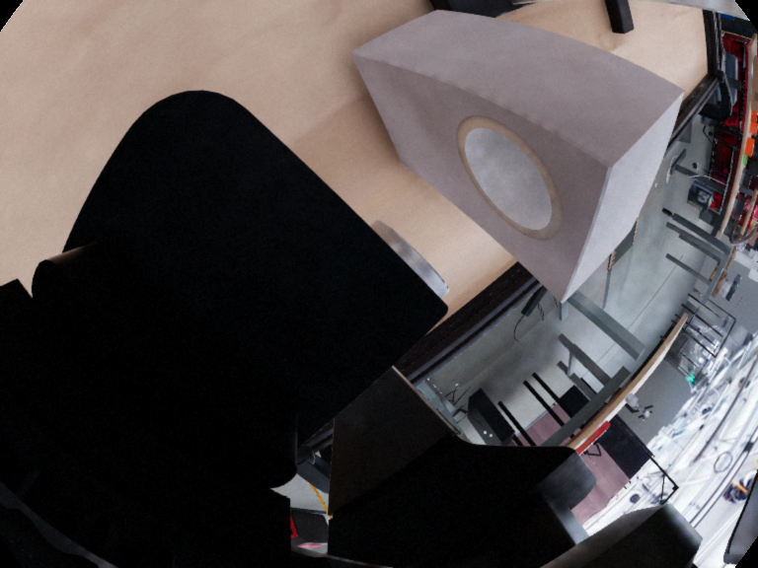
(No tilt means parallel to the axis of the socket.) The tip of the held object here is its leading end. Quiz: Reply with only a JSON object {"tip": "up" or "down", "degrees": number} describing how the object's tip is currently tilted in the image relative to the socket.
{"tip": "up", "degrees": 8}

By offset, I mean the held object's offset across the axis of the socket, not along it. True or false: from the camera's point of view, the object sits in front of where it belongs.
False

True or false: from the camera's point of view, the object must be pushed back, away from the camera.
False

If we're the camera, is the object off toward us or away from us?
away from us
